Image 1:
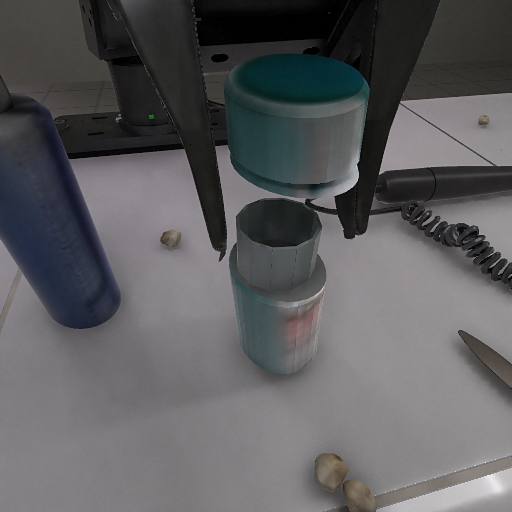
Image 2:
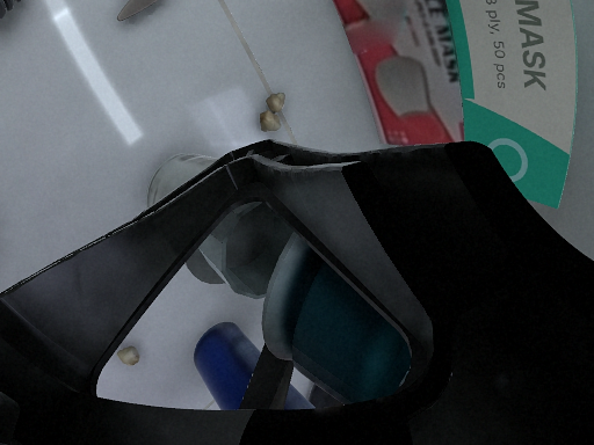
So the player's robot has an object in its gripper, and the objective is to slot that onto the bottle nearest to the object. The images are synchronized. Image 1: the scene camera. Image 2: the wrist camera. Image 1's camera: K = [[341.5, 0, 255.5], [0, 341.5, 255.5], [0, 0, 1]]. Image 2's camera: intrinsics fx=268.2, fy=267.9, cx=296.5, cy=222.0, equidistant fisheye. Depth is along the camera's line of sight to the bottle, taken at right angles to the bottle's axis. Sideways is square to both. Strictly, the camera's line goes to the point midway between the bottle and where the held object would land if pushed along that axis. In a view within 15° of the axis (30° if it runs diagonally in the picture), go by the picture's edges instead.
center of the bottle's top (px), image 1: [278, 221]
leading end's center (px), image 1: [292, 160]
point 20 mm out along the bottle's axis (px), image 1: [281, 170]
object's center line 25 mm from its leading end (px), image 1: [301, 69]
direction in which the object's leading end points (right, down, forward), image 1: [-0.01, 0.73, 0.69]
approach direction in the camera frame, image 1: [-0.01, 0.73, 0.68]
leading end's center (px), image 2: [337, 275]
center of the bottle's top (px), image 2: [271, 250]
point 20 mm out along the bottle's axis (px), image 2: [320, 280]
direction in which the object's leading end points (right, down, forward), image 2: [-0.62, -0.26, 0.74]
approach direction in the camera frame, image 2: [-0.61, -0.26, 0.74]
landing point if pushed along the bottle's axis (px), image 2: [272, 239]
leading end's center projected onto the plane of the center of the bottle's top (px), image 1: [286, 224]

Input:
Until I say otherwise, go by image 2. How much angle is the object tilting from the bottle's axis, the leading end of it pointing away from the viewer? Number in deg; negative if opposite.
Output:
0

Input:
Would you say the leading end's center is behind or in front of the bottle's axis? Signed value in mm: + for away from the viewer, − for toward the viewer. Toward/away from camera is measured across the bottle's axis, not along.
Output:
-1.6

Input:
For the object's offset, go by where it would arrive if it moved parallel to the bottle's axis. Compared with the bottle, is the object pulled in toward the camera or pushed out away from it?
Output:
Pulled in
